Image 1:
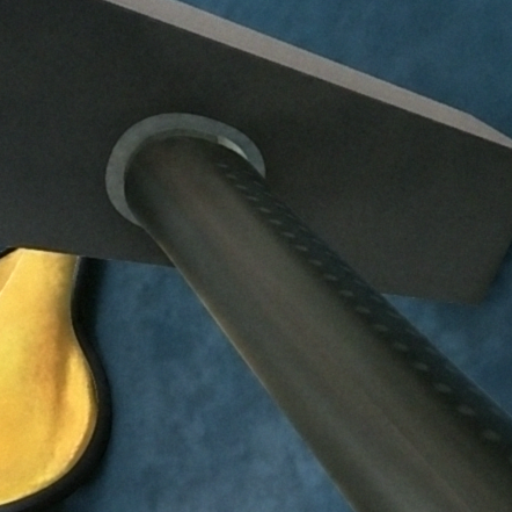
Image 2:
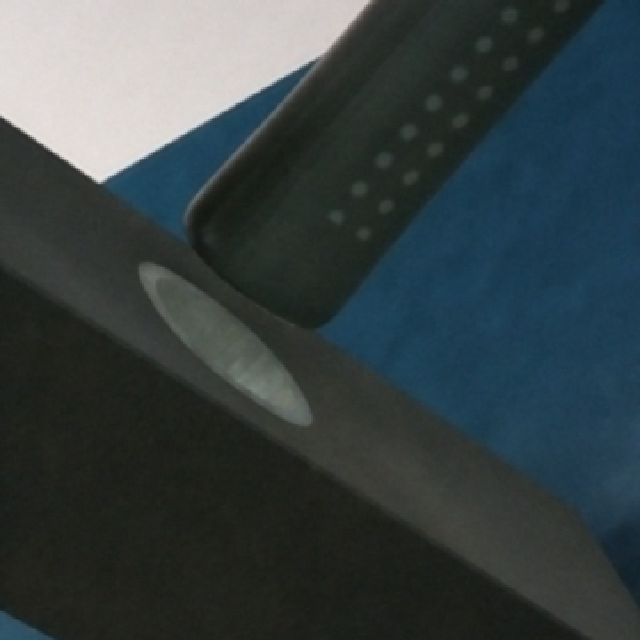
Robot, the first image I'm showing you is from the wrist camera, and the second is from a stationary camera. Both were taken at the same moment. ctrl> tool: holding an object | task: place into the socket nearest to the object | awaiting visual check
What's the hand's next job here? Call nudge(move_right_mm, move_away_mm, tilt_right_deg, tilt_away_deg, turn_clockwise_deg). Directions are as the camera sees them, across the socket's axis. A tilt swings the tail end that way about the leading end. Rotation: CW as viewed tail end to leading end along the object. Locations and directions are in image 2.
nudge(3.9, 1.2, 4, 1, 0)
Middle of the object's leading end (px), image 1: (189, 183)
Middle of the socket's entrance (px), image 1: (190, 178)
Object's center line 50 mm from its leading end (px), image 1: (302, 311)
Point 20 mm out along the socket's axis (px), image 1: (232, 222)
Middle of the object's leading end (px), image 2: (246, 279)
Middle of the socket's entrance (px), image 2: (226, 344)
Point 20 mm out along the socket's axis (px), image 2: (336, 233)
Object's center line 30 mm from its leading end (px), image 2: (402, 99)
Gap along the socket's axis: 8.0 mm
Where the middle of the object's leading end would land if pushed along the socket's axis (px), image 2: (202, 323)
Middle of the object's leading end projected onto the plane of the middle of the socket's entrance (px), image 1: (173, 166)

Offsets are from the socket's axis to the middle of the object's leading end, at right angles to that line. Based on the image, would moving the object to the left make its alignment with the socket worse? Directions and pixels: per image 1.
Yes

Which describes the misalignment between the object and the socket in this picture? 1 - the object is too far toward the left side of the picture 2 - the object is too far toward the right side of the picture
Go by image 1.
1
